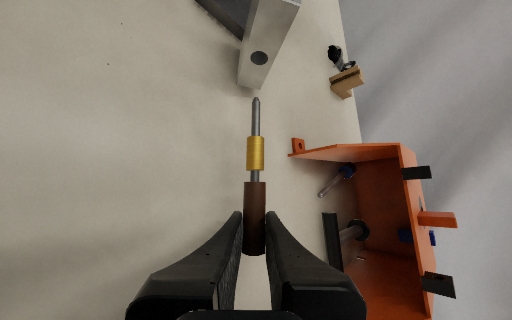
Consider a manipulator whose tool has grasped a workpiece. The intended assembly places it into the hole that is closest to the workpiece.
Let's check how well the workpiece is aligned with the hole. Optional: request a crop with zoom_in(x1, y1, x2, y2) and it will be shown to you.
zoom_in(170, 20, 310, 160)
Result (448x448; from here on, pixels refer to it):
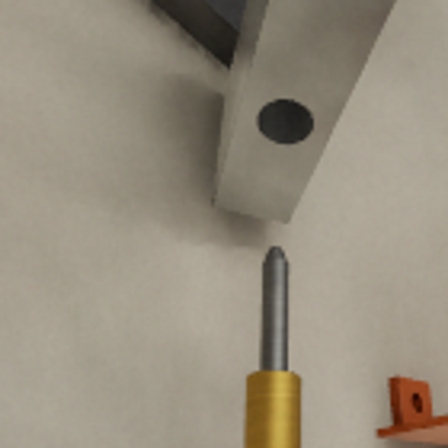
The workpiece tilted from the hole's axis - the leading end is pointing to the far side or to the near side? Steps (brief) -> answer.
Leading end at (275, 248)
30 mm back along its center line: (273, 380)
If it were straight, that would be at (265, 375)
The difference has a component of 6.2 px to the far side
At about 1.84 px/mm, that's 6.2 / 1.84 = 3.4 mm
Its rear end leans asin(3.4 / 30) = 7° that way, so its leading end points to the near side
=> Near side
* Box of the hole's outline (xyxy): [257, 99, 313, 144]
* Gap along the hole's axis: 34.1 mm
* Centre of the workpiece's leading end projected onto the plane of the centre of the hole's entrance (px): (285, 123)
